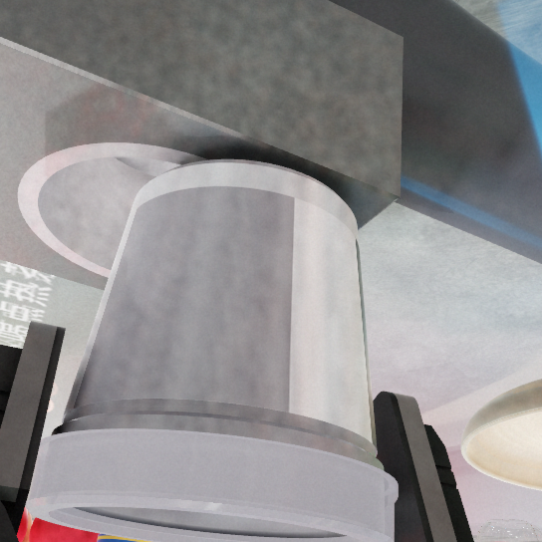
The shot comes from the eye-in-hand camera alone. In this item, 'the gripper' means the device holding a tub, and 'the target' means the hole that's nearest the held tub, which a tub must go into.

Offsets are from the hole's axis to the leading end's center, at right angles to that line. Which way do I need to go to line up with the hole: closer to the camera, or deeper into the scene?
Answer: Deeper into the scene.
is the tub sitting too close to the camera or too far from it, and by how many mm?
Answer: too close to the camera, 18.1 mm
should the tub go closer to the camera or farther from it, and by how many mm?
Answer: farther from the camera, 18.1 mm
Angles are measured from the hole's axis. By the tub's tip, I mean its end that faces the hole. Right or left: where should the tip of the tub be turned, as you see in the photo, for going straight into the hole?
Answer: right
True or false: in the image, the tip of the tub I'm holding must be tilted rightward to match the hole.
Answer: True
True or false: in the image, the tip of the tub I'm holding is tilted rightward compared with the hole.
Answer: False
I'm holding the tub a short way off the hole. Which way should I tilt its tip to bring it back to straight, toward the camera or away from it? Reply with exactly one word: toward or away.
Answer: away
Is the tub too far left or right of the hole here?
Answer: right
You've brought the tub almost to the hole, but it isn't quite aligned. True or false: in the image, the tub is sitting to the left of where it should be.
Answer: False
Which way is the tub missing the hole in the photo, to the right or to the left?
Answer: It's missing it to the right.
